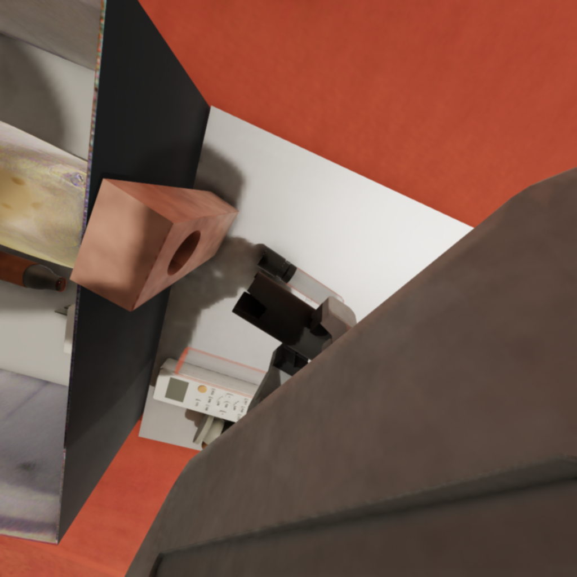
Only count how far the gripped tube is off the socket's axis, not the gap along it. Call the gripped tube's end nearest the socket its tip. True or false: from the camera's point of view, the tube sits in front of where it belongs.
True
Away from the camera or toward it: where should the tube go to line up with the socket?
Away from it
